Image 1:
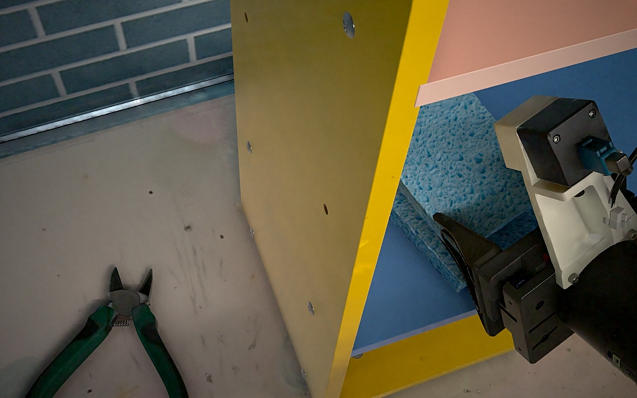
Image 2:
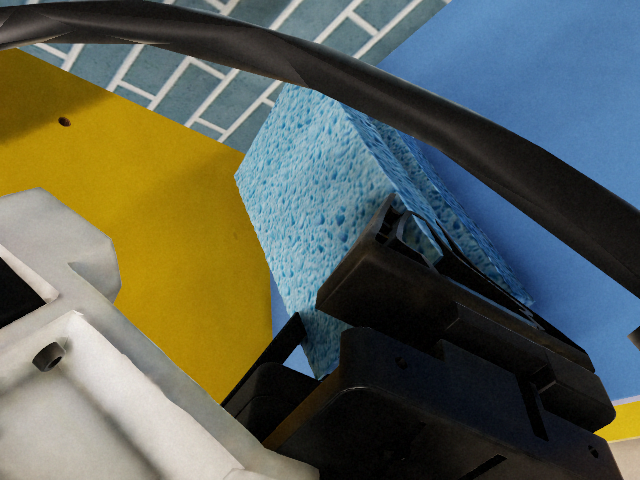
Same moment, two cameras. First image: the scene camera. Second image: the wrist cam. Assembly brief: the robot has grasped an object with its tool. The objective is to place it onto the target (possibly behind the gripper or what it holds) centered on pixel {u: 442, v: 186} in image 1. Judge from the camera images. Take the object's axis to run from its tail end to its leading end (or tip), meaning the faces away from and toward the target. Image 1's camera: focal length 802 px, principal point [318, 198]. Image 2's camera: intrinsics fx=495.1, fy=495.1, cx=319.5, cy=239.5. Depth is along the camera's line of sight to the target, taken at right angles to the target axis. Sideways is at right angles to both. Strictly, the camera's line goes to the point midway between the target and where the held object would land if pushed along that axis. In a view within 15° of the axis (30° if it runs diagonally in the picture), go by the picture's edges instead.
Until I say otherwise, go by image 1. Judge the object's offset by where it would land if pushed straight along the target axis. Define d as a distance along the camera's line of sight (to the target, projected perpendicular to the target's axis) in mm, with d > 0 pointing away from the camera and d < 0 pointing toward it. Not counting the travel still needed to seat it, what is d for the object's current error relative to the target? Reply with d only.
7.3

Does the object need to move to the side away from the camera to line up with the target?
No

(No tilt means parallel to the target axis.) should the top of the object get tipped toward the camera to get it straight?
no

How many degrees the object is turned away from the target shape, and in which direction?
2.0° clockwise

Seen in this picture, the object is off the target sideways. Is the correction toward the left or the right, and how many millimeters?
Toward the right, 6.1 mm

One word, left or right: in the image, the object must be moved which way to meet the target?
right
